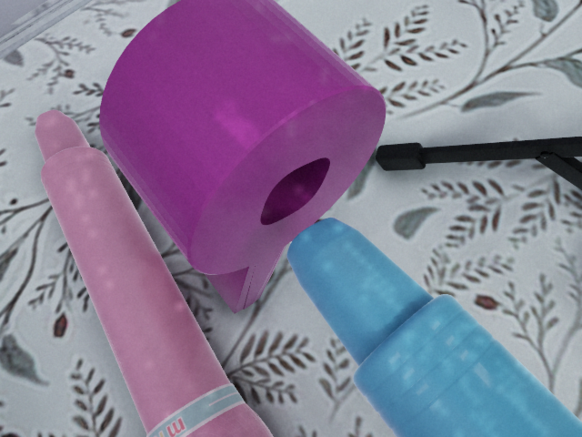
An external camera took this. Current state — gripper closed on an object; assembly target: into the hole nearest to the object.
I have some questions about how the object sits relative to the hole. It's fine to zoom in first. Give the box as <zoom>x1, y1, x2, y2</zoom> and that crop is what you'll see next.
<zoom>130, 77, 490, 437</zoom>
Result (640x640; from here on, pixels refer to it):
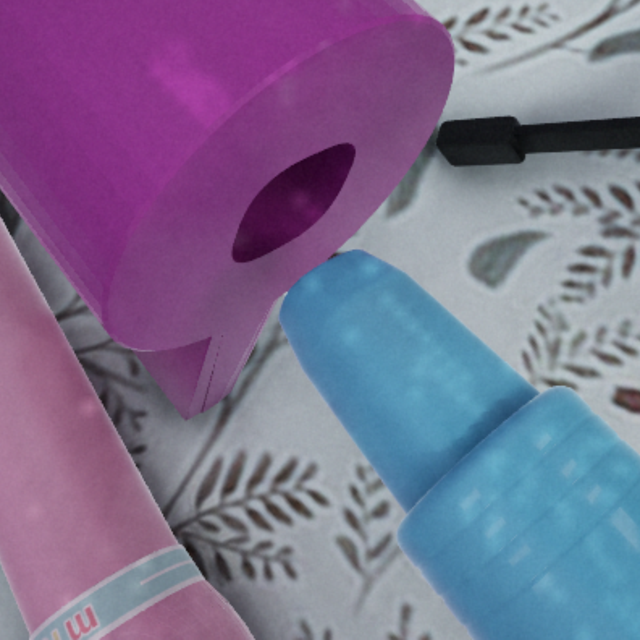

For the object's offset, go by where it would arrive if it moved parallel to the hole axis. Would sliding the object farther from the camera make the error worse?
No

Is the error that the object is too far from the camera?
No

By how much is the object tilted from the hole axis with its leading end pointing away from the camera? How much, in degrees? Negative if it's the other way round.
5

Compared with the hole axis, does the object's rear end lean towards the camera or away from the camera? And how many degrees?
Towards, 5 deg

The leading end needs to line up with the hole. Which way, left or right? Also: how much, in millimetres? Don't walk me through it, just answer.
Right, 5.8 mm

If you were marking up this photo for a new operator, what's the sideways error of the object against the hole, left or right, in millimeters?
Left, 5.8 mm
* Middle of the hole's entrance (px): x=294, y=204
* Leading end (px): x=319, y=284
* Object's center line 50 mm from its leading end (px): x=557, y=547
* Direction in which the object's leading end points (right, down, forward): [-0.61, -0.68, 0.41]
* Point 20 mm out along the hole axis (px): x=371, y=288
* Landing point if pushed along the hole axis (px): x=260, y=218
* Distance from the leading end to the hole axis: 8.3 mm
